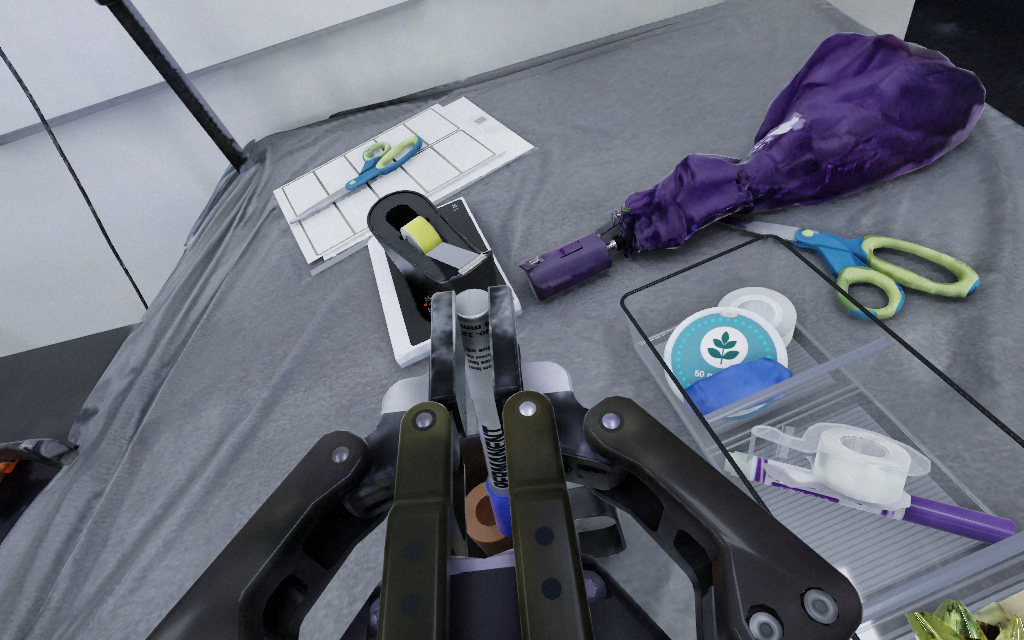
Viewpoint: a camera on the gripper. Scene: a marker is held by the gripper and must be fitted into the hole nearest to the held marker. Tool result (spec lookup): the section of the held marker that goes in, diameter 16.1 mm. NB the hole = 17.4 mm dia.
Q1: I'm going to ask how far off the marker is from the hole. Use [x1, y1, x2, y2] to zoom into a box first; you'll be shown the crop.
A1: [450, 450, 600, 600]
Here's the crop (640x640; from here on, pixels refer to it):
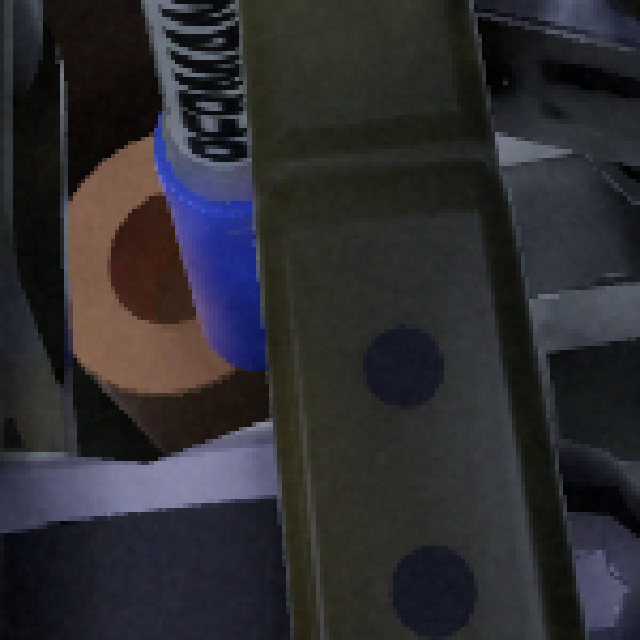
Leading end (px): [261, 309]
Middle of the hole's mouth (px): [173, 255]
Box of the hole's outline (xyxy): [108, 189, 238, 324]
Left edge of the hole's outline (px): [108, 262]
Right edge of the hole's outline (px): [238, 249]
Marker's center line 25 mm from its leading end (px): [246, 224]
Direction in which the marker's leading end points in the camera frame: [0.07, 0.68, 0.73]
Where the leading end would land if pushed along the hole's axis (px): [267, 318]
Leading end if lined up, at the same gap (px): [166, 246]
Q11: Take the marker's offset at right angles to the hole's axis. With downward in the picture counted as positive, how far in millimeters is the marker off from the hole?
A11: +9 mm
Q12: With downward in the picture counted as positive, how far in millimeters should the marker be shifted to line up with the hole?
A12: -9 mm
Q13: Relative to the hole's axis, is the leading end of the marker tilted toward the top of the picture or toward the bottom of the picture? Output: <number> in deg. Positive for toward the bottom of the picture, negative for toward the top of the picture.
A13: 2
